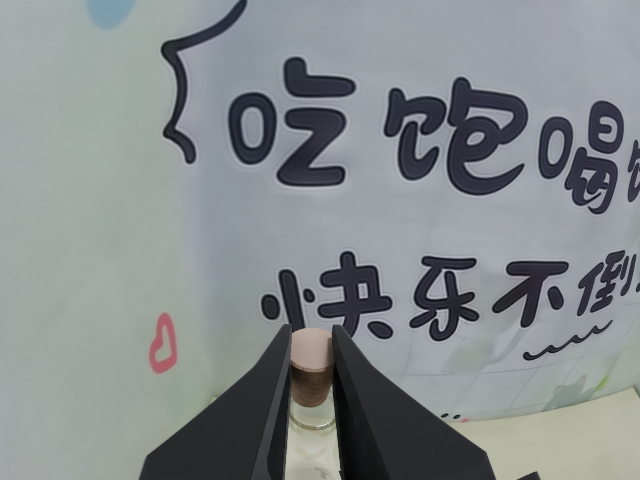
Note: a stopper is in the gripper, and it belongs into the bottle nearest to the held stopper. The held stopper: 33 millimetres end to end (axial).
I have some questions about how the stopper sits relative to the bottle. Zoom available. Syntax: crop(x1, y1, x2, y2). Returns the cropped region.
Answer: crop(230, 290, 390, 450)
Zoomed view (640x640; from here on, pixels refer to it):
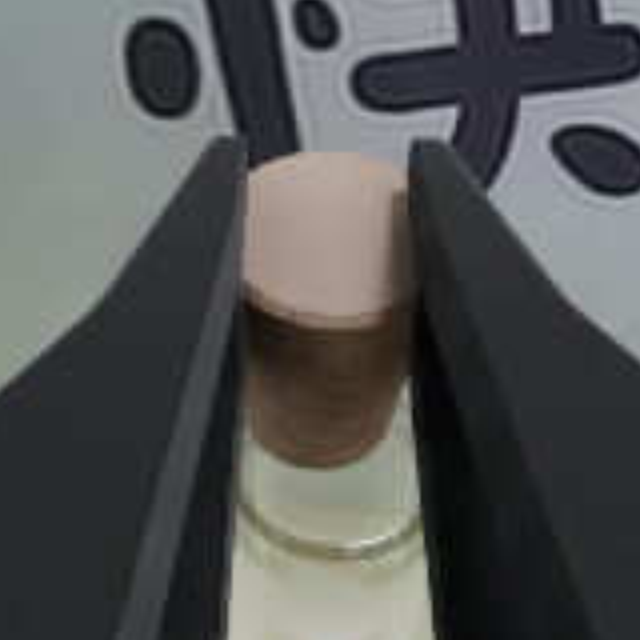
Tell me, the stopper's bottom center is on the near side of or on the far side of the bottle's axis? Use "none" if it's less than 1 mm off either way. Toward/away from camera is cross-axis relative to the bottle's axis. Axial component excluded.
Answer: Near side
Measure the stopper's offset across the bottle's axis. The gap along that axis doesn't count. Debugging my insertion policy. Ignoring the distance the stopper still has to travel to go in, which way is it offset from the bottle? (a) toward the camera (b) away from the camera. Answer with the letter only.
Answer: a
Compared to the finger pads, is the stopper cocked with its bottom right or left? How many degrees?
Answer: 2 degrees left
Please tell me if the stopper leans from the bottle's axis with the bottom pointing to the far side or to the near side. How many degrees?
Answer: 1 degree to the far side
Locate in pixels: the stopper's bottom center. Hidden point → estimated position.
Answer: (317, 413)
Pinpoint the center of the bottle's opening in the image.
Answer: (337, 462)
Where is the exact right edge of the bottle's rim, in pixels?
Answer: (426, 466)
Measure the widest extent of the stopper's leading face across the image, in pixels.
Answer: 148
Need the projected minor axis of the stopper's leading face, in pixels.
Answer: 119
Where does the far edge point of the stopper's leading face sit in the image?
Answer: (321, 355)
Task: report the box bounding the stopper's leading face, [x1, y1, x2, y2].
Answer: [243, 355, 390, 474]
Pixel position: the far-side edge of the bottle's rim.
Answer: (341, 392)
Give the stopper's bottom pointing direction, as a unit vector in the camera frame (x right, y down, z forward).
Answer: [-0.07, 0.89, 0.45]
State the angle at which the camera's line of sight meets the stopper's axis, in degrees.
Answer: 32
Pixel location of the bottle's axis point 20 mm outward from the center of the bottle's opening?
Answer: (344, 373)
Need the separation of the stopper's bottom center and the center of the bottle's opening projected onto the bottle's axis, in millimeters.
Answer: 14
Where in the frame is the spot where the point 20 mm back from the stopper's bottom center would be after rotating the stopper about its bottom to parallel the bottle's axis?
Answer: (322, 308)
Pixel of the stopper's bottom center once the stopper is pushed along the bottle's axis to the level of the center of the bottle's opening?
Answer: (314, 470)
